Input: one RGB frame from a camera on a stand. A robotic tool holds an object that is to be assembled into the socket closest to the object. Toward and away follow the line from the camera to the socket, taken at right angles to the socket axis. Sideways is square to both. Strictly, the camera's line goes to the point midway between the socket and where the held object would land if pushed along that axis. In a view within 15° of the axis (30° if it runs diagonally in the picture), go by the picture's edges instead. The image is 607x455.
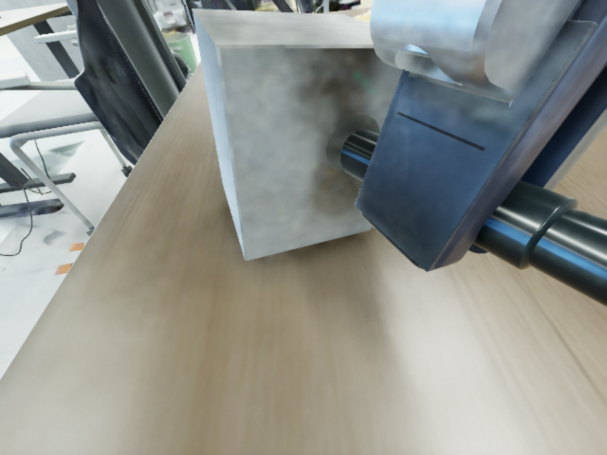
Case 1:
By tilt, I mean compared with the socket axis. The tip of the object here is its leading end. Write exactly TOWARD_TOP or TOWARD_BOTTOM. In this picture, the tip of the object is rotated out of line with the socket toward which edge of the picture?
TOWARD_BOTTOM
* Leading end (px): x=357, y=152
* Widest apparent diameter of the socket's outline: 64 px
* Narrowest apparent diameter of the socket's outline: 45 px
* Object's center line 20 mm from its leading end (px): x=416, y=178
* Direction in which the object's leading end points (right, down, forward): [-0.47, -0.48, 0.74]
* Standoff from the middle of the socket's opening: 3.4 mm
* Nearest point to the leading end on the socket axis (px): x=359, y=151
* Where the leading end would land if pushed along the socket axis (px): x=351, y=146
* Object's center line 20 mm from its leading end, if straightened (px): x=402, y=197
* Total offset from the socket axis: 0.6 mm
